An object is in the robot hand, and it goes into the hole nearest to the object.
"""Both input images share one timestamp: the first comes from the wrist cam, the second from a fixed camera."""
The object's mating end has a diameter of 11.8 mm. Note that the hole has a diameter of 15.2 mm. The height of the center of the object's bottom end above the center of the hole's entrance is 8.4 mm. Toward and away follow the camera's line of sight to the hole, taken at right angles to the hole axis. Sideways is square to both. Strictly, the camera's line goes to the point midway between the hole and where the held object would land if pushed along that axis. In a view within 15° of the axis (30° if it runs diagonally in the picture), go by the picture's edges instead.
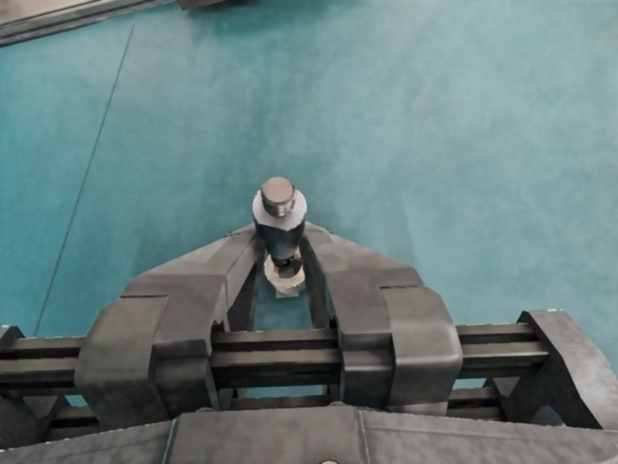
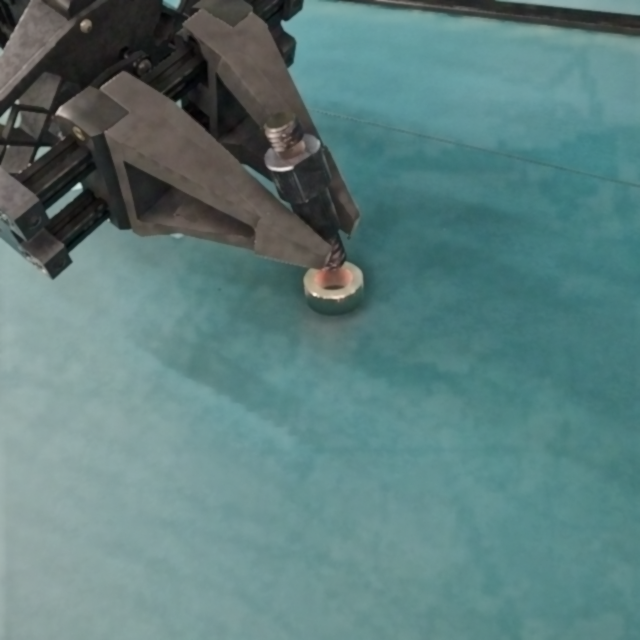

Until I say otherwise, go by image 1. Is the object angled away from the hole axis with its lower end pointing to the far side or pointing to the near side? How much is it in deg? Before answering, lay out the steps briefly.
Lower end at [282, 258]
50 mm back along its center line: [279, 213]
If it were straight, that would be at [250, 204]
The difference has a component of 19.8 px to the near side
At about 2.12 px/mm, that's 19.8 / 2.12 = 9.3 mm
Its back end leans asin(9.3 / 50) = 11° that way, so its lower end points to the far side
=> 11 degrees to the far side

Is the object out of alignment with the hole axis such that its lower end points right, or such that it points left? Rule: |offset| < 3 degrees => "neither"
left

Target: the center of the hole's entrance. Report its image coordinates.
[287, 265]

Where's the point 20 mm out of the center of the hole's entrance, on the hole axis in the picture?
[277, 248]

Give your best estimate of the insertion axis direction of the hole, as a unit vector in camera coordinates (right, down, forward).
[0.18, 0.47, 0.86]

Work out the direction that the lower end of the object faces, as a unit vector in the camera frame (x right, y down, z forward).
[-0.05, 0.41, 0.91]

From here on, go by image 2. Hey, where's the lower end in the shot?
[332, 262]

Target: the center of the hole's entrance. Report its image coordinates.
[333, 278]

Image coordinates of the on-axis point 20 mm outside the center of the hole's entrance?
[330, 239]

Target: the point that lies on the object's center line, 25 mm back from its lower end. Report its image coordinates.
[315, 216]

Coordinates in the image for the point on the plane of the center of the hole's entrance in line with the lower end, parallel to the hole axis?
[334, 278]

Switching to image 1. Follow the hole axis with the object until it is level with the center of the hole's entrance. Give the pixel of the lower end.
[286, 264]

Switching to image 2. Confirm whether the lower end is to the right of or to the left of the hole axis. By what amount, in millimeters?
0.3 mm right

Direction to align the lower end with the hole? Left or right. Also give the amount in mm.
0.3 mm left
